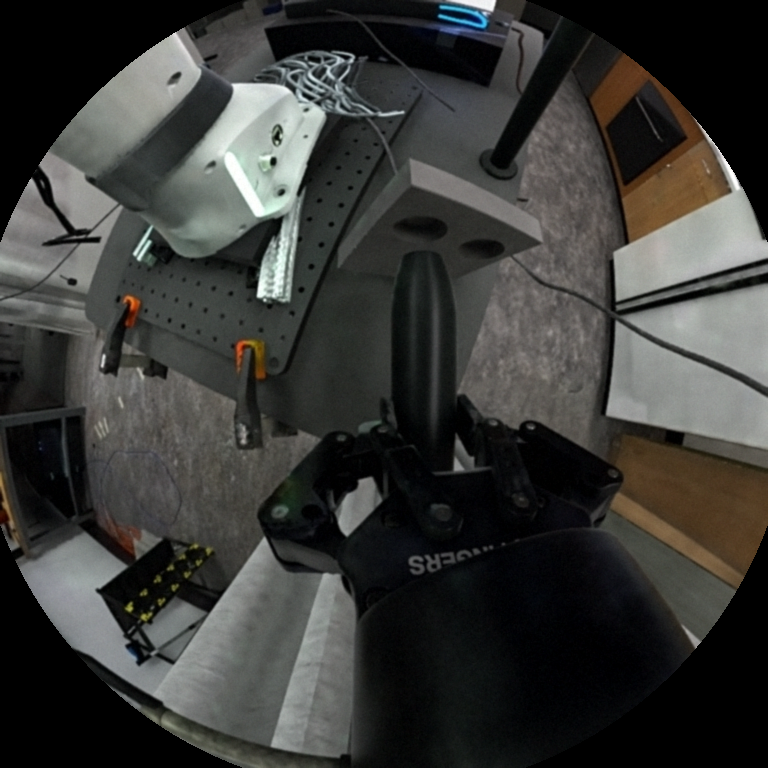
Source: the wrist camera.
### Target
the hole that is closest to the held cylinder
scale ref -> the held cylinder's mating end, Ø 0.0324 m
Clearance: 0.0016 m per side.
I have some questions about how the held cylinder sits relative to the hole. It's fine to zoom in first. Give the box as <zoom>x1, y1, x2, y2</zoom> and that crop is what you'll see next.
<zoom>310, 140, 600, 430</zoom>
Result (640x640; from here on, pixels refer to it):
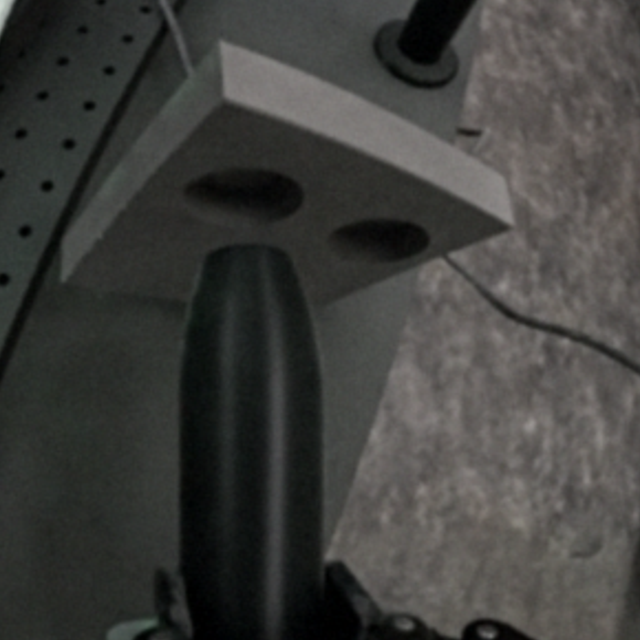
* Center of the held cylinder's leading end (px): (247, 256)
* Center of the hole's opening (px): (242, 199)
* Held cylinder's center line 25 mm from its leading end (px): (250, 343)
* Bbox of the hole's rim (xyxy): [180, 167, 304, 226]
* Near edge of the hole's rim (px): (240, 167)
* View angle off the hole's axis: 60 degrees
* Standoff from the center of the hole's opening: 20 mm
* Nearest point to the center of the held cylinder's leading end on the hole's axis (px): (245, 260)
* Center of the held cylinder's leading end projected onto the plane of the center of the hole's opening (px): (244, 195)
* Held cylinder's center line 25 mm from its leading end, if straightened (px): (251, 341)

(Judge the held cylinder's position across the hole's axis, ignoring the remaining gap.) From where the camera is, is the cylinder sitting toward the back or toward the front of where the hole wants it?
front

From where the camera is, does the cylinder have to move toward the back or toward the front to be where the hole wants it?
back

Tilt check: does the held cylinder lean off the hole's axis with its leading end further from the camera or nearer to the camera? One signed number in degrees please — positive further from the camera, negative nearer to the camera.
-4

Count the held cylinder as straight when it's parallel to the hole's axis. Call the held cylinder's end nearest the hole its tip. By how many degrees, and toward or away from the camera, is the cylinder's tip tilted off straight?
4 degrees, toward the camera.

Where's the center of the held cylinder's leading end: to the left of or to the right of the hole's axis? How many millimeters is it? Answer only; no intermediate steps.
1 mm right
